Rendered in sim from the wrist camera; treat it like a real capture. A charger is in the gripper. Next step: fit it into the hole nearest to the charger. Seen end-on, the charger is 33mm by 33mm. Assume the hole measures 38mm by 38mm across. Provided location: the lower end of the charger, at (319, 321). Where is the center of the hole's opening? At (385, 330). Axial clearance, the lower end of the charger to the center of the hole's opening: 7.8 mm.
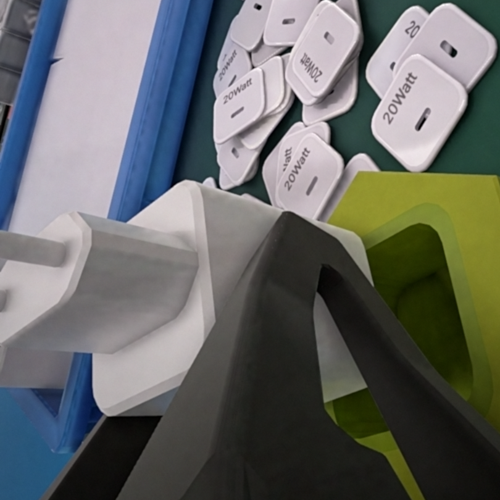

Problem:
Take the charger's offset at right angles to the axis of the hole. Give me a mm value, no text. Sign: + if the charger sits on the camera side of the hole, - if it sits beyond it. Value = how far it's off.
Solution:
-12.3
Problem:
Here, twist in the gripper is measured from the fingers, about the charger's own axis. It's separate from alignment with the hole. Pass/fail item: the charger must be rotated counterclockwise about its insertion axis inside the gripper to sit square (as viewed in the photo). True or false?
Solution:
True
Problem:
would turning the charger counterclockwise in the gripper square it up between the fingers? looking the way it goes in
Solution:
yes
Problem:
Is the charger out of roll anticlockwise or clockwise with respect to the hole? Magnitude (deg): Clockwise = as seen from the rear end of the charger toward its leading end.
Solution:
2° anticlockwise
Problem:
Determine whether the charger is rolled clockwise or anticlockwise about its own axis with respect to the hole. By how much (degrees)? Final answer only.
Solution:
2° anticlockwise
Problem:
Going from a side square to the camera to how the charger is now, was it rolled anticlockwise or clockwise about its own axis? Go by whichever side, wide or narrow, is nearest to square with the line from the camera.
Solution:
anticlockwise
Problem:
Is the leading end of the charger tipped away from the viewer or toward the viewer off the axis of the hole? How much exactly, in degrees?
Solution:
8° away
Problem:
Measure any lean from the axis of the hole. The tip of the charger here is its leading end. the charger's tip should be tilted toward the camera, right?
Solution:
yes
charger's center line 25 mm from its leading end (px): (229, 308)
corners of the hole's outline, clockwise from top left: (316, 277), (434, 211), (482, 406), (337, 444)
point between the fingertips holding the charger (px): (252, 281)
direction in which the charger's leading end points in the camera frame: [0.67, 0.25, 0.70]
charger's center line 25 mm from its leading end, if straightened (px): (219, 308)
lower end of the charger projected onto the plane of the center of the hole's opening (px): (345, 325)
